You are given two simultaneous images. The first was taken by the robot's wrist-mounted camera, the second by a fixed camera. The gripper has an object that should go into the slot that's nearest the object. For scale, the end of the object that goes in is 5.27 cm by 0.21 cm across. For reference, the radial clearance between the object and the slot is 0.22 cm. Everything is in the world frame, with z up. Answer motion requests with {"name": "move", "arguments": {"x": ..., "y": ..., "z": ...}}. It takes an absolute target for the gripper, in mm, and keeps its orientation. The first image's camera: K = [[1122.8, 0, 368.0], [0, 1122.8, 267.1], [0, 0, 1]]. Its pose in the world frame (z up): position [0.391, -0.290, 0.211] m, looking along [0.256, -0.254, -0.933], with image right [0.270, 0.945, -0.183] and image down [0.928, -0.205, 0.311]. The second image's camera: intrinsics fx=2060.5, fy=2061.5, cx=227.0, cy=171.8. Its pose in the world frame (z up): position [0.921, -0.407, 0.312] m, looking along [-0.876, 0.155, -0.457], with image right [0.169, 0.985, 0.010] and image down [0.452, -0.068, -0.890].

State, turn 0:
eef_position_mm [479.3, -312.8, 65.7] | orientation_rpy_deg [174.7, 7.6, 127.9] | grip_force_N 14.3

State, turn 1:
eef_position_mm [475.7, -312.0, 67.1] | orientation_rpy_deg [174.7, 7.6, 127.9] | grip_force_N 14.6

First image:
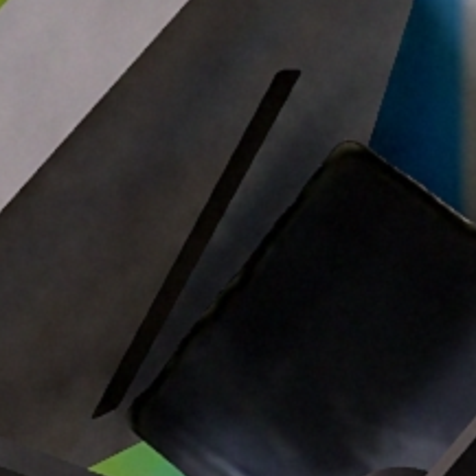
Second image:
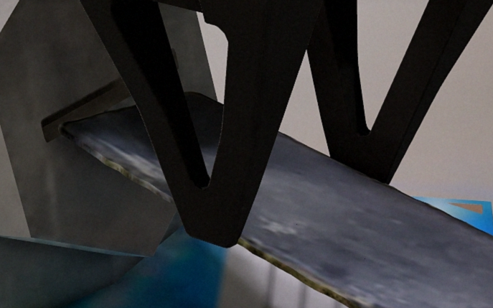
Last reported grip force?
14.6 N
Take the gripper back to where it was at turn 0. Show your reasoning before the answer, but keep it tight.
Now at [475.7, -312.0, 67.1]
Move by [3.6, -0.8, -1.4]
x: 475.7 + 3.6 = 479.3
y: -312.0 - 0.8 = -312.8
z: 67.1 - 1.4 = 65.7
Answer: {"name": "move", "arguments": {"x": 479.3, "y": -312.8, "z": 65.7}}
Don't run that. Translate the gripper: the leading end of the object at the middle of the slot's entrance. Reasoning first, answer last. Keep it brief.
Now at [475.7, -312.0, 67.1]
Move by [-5.0, -2.4, 2.3]
x: 475.7 - 5.0 = 470.7
y: -312.0 - 2.4 = -314.4
z: 67.1 + 2.3 = 69.4
Answer: {"name": "move", "arguments": {"x": 470.7, "y": -314.4, "z": 69.4}}
